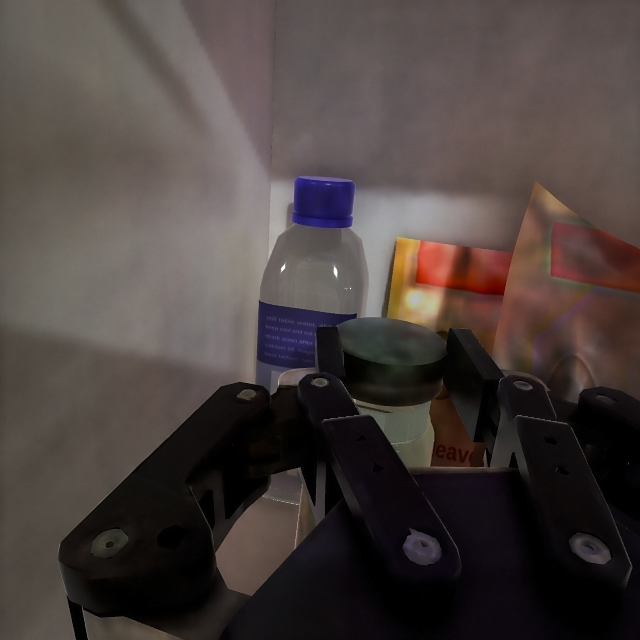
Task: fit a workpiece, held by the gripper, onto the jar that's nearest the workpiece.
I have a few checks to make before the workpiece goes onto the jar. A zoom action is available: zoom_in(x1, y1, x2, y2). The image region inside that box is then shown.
zoom_in(310, 280, 490, 460)
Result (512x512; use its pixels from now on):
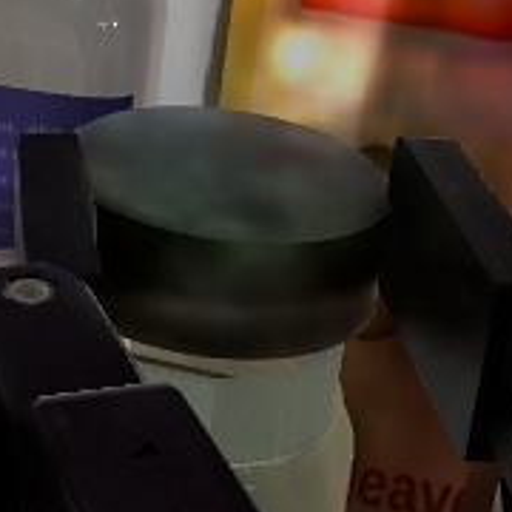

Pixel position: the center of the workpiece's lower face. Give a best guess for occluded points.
(207, 274)

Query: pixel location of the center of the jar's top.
(203, 307)

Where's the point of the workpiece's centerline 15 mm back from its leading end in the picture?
(221, 170)

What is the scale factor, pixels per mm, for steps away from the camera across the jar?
3.4

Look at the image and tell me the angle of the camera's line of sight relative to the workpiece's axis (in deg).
64.1°

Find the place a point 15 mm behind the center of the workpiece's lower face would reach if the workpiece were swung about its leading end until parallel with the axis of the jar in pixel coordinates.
(220, 170)

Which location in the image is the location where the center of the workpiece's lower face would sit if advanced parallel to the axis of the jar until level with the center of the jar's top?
(201, 314)

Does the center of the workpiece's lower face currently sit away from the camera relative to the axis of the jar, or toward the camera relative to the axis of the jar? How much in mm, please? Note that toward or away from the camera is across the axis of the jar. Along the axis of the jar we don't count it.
toward, 2.0 mm

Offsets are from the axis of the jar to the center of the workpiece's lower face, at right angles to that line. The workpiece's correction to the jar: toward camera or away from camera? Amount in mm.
Away from camera, 2.0 mm.

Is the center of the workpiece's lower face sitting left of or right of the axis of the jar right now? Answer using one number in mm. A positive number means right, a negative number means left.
-0.1

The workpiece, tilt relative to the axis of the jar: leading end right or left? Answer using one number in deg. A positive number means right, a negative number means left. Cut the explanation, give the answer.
-0.4
